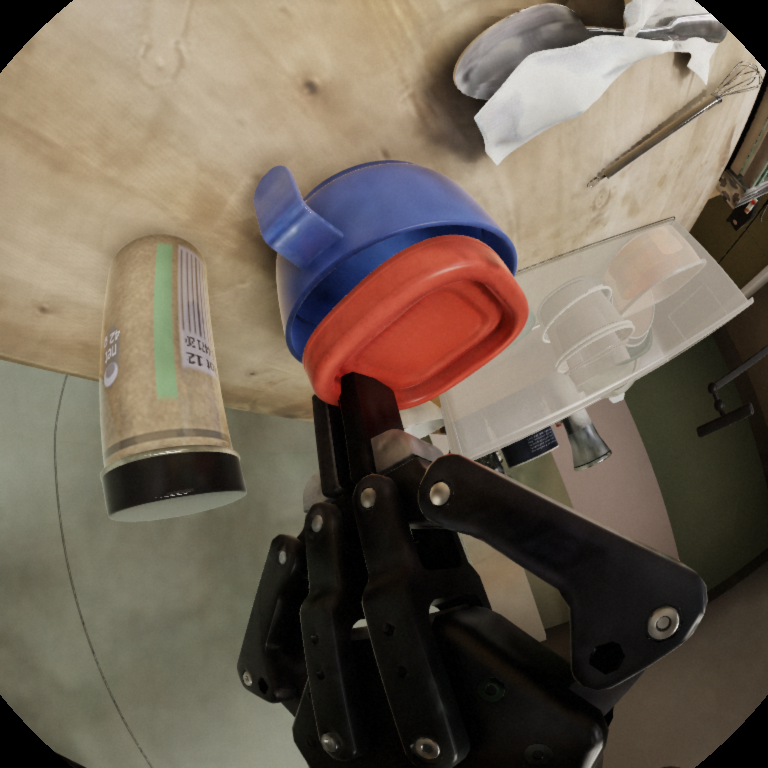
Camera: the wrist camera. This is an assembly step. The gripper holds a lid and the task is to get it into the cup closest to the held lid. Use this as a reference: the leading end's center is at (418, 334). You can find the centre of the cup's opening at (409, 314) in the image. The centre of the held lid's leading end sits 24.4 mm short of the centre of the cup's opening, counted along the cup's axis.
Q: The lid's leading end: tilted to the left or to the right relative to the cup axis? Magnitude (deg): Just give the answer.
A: Left, 4°
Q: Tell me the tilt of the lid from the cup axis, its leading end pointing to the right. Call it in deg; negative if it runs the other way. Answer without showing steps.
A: -4
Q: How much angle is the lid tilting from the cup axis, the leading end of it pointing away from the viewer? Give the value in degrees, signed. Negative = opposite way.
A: 6
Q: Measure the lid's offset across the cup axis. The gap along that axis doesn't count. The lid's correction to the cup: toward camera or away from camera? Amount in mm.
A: Away from camera, 31.2 mm.
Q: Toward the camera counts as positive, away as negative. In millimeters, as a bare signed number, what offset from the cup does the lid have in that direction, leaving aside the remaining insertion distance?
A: 31.2
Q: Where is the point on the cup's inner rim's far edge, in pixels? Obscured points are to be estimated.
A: (426, 351)
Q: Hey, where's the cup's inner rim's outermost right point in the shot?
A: (513, 269)
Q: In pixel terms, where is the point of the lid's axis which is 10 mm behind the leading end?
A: (431, 359)
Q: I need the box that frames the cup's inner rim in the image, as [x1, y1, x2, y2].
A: [291, 226, 513, 371]
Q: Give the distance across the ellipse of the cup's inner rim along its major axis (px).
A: 238 px
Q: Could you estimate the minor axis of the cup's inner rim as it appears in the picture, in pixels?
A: 117 px
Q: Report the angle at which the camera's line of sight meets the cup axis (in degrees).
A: 63°
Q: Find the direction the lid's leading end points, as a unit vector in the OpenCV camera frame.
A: [-0.37, -0.83, 0.42]
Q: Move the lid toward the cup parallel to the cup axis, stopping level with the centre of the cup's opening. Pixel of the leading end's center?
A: (391, 277)
